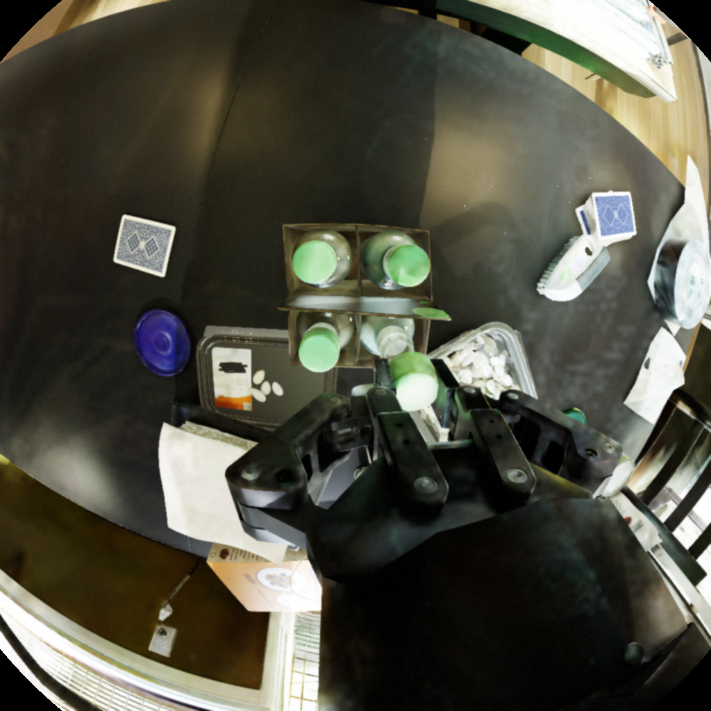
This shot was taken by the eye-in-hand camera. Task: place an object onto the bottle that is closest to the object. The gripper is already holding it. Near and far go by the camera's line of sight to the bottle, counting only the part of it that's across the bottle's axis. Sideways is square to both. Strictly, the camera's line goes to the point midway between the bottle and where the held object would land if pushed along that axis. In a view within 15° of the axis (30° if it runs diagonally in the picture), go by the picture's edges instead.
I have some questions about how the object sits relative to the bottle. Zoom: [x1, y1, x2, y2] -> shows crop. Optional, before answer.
[350, 300, 470, 420]
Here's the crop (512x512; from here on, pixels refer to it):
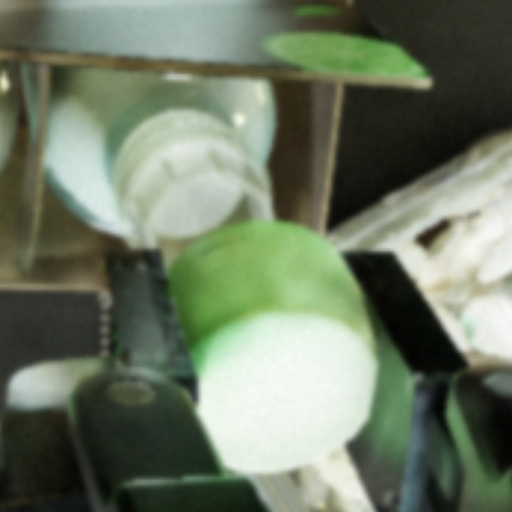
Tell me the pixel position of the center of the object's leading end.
(253, 304)
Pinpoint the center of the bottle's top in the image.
(211, 235)
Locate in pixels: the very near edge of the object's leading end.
(213, 229)
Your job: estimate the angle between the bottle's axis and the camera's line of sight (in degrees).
22
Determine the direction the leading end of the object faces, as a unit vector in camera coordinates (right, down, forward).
[-0.02, -0.55, 0.84]
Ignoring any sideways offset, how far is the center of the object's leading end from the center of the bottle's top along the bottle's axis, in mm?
34.5 mm
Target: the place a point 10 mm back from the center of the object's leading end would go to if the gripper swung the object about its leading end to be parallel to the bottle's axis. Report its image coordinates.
(270, 337)
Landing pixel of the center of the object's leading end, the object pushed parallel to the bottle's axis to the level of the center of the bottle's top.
(208, 216)
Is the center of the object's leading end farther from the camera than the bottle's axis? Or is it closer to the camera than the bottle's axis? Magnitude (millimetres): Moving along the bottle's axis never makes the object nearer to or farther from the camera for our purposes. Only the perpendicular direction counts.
3.0 mm closer
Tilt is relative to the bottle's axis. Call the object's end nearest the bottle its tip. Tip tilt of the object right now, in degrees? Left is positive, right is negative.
-7°
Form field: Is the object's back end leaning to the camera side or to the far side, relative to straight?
The back end leans 12° to the far side.
